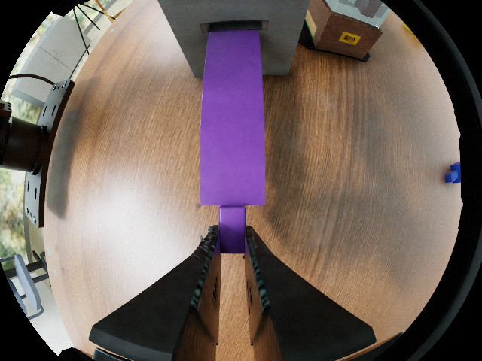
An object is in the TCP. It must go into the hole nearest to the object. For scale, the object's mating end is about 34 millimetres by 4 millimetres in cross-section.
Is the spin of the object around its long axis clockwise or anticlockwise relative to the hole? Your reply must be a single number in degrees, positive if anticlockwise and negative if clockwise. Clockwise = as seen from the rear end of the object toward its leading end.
-3
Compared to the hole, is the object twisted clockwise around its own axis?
Yes
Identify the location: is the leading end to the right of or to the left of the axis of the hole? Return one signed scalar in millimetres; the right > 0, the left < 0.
-0.1
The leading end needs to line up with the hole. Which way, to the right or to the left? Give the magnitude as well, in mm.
Right, 0.1 mm
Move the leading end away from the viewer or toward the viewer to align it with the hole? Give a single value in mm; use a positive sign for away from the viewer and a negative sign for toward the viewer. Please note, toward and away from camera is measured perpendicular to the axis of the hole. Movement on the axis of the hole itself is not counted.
-3.6
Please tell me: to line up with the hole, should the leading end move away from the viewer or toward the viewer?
Toward
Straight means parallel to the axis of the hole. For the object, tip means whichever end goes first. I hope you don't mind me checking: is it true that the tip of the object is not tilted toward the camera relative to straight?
No
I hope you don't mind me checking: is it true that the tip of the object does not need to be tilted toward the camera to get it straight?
Yes
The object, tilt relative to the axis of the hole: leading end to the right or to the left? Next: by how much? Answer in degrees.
0°
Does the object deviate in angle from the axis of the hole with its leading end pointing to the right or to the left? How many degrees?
0°
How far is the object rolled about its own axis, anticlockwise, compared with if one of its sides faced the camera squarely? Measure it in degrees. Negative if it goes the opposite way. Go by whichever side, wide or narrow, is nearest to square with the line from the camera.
3
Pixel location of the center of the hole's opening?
(234, 25)
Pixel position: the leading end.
(233, 30)
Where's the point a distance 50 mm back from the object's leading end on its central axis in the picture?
(232, 88)
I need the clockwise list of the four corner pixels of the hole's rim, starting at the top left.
(205, 24), (262, 20), (262, 29), (207, 32)
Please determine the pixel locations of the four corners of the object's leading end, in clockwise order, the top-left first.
(210, 30), (257, 29), (257, 32), (210, 33)
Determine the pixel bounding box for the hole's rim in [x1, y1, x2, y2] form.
[205, 20, 262, 32]
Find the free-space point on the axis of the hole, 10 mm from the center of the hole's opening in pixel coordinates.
(233, 33)
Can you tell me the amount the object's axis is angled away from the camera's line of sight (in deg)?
42°
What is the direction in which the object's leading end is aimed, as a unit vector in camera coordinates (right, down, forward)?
[0.00, -1.00, -0.02]
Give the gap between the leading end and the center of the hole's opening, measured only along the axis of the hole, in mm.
1.7 mm
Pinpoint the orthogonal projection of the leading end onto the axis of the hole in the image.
(234, 26)
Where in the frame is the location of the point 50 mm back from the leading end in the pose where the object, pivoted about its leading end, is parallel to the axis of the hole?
(232, 84)
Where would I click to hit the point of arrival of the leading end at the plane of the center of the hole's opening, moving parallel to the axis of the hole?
(233, 29)
